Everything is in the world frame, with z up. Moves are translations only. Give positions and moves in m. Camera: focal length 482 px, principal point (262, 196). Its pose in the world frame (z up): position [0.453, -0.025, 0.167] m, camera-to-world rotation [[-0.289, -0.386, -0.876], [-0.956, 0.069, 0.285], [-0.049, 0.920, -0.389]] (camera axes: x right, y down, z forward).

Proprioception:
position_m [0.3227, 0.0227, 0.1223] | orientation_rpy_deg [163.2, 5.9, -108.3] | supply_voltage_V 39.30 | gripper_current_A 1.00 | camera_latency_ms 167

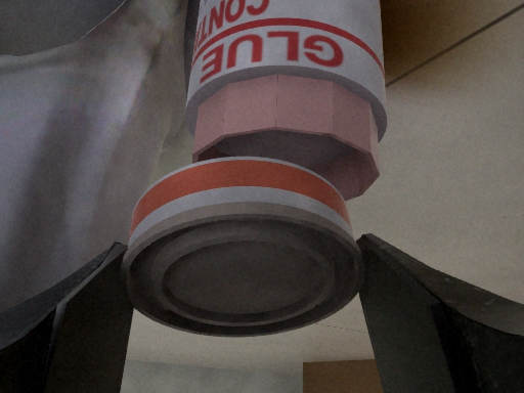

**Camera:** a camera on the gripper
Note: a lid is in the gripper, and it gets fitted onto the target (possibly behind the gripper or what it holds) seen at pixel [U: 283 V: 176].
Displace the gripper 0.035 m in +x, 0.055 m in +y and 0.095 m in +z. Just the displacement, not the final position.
[0.0350, 0.0550, 0.0950]

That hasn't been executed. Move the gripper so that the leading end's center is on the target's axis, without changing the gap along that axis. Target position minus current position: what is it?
[-0.0012, -0.0126, 0.0000]
